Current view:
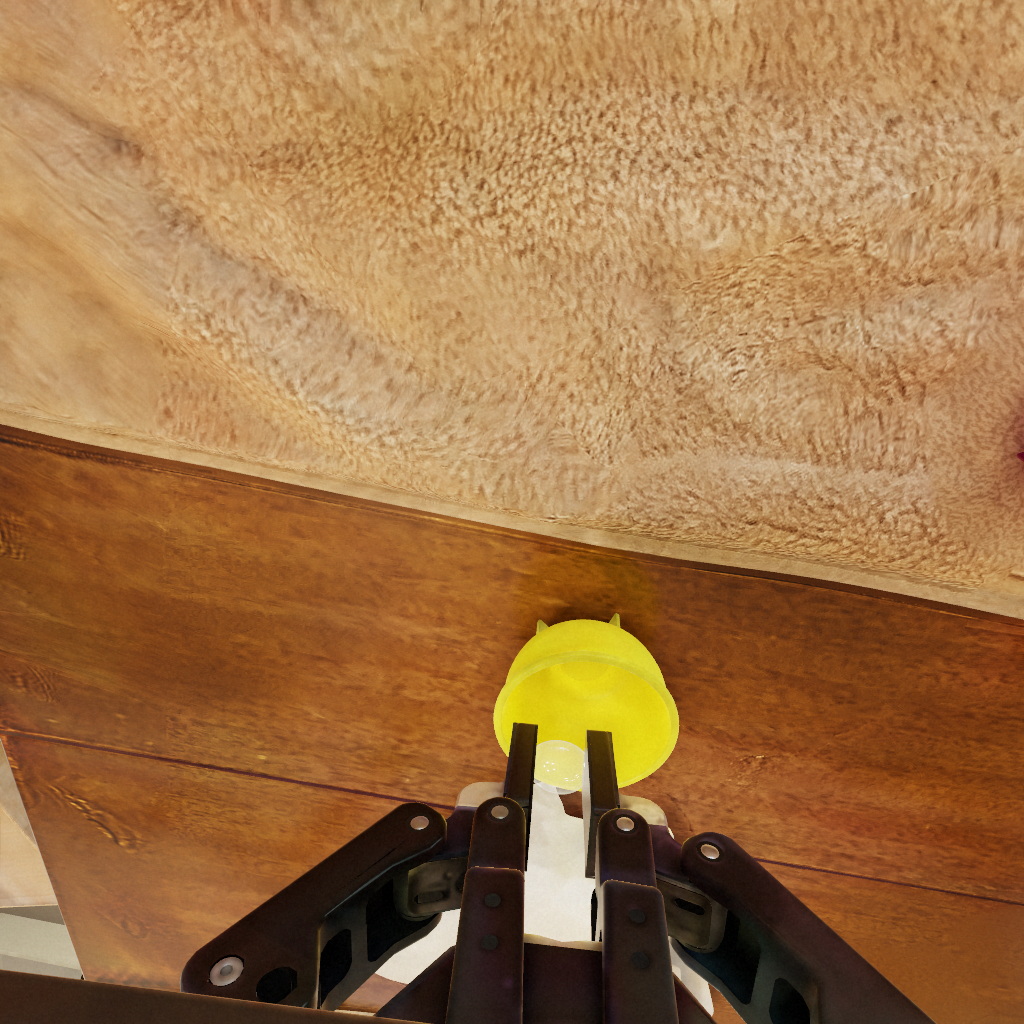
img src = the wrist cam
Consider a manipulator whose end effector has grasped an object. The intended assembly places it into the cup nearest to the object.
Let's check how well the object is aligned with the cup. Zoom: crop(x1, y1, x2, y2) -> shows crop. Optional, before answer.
crop(330, 590, 670, 930)
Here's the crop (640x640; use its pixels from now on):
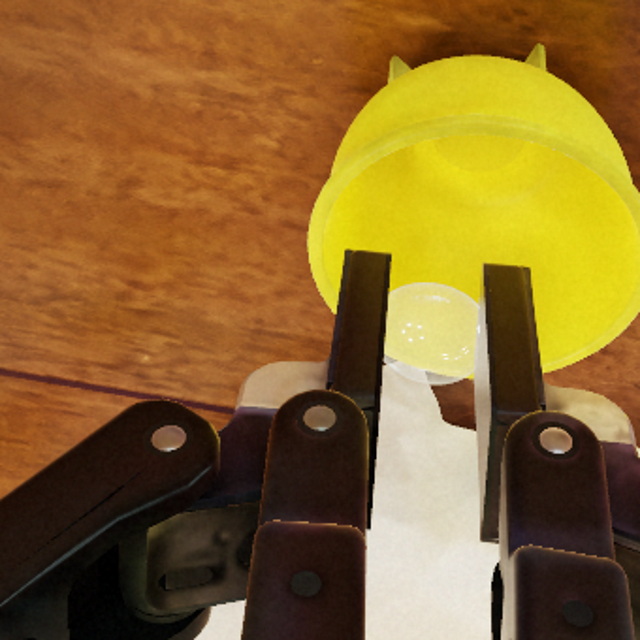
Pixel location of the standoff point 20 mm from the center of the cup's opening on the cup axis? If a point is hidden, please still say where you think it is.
(480, 355)
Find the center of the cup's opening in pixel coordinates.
(480, 260)
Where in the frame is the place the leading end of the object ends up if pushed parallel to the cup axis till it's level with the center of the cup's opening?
(433, 257)
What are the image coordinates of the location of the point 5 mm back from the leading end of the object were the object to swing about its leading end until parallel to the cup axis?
(430, 344)
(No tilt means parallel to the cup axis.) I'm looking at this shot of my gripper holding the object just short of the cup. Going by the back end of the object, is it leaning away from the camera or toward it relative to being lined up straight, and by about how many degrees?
Toward the camera, 3°
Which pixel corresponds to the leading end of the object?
(431, 319)
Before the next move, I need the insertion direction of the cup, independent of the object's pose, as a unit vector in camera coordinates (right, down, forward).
[0.10, -0.46, 0.88]
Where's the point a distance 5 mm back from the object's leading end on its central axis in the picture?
(430, 343)
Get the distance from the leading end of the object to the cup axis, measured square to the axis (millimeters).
8.0
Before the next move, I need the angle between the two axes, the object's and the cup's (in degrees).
3
